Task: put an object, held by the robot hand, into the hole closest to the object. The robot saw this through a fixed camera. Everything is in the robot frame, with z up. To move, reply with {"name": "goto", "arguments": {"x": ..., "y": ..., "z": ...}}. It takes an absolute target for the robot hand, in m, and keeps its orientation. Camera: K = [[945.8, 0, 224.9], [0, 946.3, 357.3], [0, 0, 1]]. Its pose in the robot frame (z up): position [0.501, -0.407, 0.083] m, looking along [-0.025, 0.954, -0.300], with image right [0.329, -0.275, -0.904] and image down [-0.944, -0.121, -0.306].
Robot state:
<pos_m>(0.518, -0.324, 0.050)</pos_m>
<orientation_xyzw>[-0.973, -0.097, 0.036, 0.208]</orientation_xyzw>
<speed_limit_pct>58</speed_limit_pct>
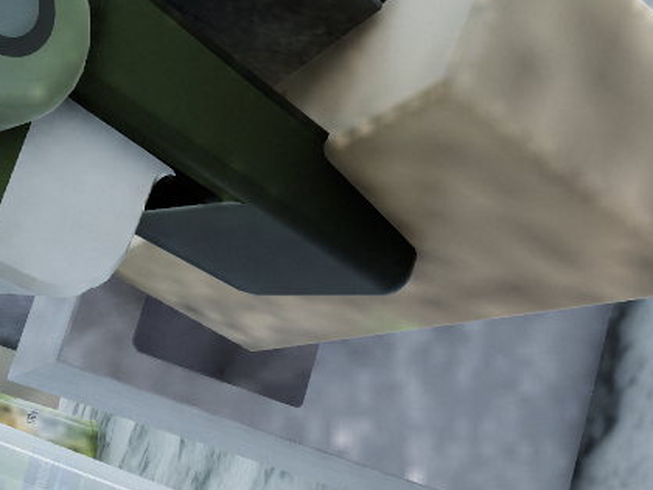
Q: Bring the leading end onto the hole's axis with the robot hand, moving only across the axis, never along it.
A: {"name": "goto", "arguments": {"x": 0.513, "y": -0.325, "z": 0.042}}

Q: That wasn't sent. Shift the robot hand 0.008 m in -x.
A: {"name": "goto", "arguments": {"x": 0.510, "y": -0.324, "z": 0.050}}
